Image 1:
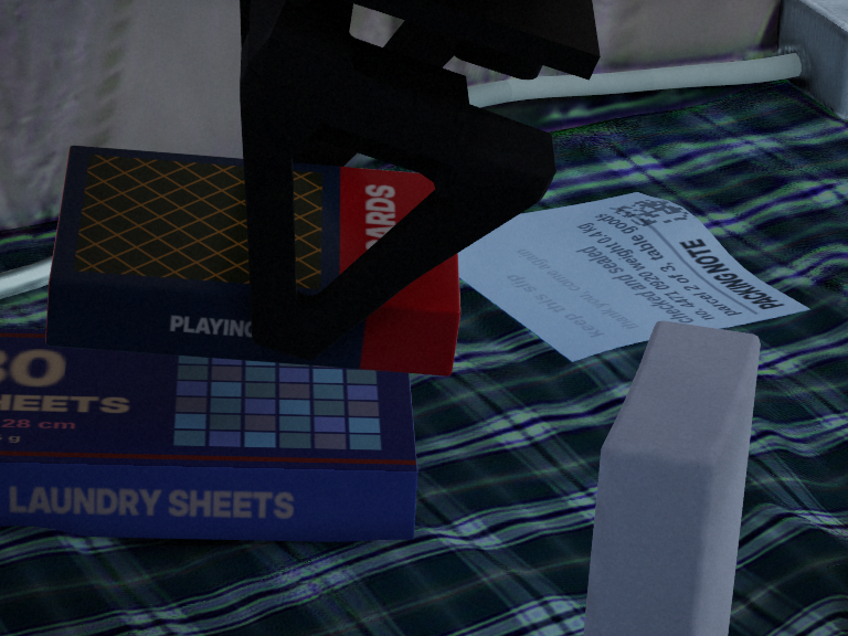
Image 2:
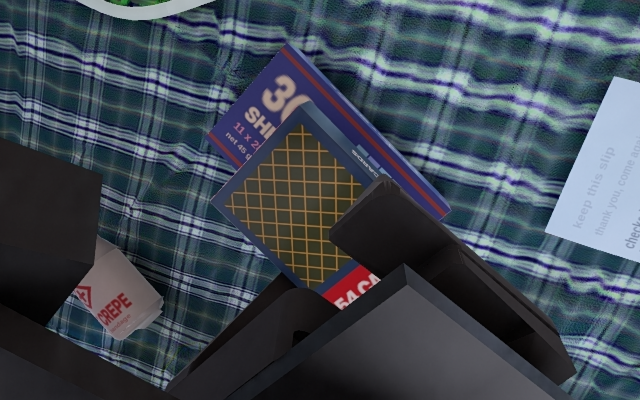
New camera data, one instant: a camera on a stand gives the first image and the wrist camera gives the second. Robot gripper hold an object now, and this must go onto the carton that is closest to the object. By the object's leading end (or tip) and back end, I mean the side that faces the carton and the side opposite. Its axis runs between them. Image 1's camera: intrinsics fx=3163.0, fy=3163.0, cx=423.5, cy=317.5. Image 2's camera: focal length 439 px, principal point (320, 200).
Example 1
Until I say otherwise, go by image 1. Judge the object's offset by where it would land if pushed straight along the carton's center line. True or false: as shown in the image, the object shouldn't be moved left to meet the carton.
False

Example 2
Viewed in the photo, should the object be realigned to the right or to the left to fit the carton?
Left

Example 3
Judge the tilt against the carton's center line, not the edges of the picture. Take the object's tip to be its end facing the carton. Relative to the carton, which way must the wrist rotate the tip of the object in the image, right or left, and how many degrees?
Right, 3 degrees

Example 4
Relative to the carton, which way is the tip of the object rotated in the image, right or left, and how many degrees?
Left, 3 degrees

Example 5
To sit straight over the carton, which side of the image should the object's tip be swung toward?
Right

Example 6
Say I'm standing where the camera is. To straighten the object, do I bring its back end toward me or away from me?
Away

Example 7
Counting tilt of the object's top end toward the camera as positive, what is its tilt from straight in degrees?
7°

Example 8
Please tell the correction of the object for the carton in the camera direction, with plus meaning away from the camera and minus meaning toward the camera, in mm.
+2.7 mm
